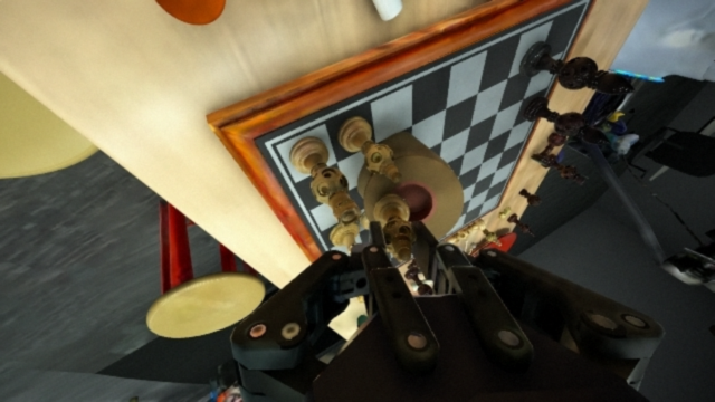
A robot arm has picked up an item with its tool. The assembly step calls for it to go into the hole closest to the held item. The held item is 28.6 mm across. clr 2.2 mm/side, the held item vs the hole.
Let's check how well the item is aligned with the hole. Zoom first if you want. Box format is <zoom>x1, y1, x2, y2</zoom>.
<zoom>320, 160, 460, 300</zoom>
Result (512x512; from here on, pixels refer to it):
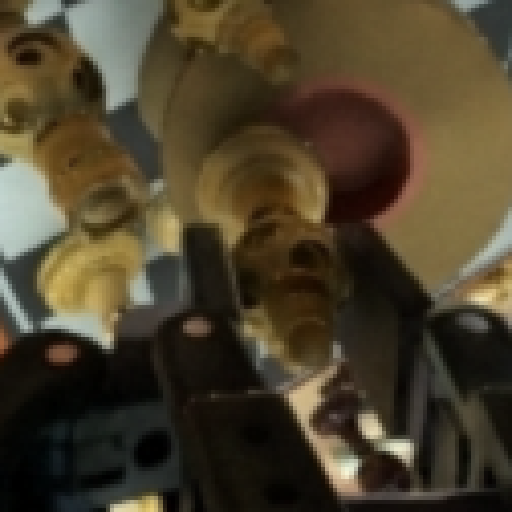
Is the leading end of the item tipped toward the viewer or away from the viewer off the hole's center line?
away
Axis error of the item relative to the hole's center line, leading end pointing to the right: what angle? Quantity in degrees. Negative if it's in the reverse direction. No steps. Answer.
-9
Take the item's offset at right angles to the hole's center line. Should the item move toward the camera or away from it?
toward
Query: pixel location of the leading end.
(260, 184)
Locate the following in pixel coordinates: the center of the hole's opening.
(335, 160)
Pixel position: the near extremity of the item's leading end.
(259, 120)
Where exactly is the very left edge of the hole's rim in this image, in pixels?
(260, 159)
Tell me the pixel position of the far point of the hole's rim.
(334, 227)
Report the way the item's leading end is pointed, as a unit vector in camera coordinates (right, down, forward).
[0.01, -0.33, 0.94]
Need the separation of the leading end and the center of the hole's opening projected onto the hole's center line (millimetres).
9.3 mm
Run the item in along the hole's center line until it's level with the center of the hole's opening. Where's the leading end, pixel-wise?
(262, 167)
